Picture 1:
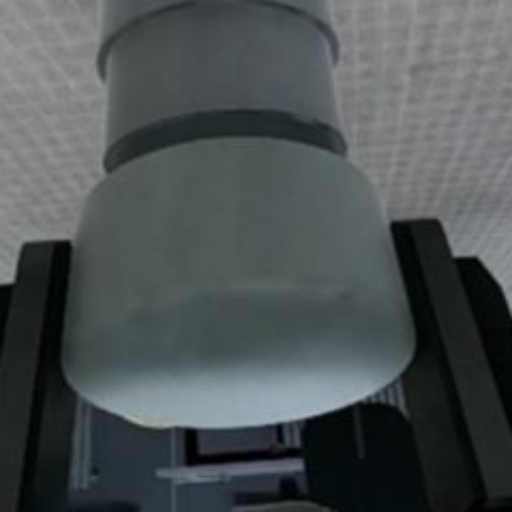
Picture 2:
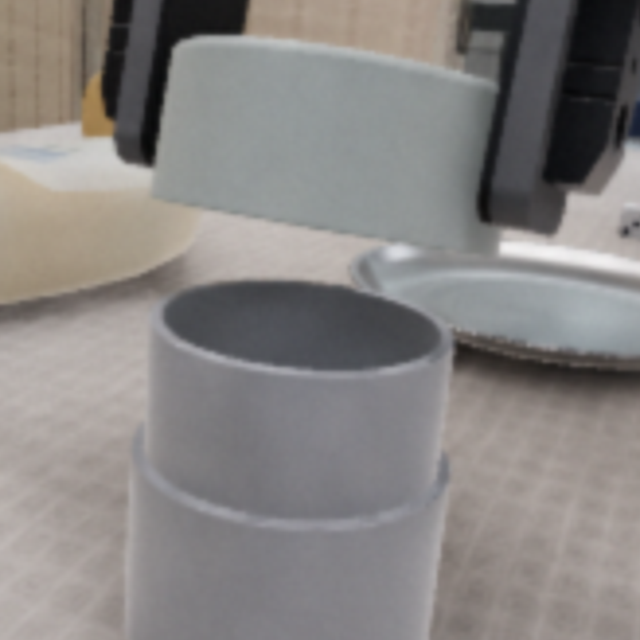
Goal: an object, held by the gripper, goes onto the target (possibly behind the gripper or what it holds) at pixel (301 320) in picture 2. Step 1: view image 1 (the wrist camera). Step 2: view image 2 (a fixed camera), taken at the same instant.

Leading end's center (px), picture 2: (322, 227)
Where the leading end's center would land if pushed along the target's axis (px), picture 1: (224, 153)
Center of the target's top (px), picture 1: (225, 163)
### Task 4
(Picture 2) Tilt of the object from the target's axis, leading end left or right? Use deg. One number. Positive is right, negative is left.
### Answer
-5
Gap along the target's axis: 13.4 mm
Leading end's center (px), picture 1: (230, 228)
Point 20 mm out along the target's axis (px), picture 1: (233, 277)
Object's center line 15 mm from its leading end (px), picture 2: (340, 126)
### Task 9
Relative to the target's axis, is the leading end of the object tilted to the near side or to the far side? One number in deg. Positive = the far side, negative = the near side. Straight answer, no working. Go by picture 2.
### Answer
-11
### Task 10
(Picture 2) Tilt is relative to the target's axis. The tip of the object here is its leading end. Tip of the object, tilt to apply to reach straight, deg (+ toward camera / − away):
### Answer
-11°
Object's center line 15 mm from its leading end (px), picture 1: (236, 319)
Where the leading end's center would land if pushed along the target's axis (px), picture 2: (314, 313)
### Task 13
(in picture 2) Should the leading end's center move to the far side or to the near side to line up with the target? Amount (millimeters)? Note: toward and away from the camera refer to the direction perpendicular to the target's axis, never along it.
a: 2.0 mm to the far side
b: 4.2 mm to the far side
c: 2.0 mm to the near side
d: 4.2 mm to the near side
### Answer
d
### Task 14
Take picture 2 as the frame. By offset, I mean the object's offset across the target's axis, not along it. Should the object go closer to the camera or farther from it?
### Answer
Closer
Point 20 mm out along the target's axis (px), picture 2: (313, 186)
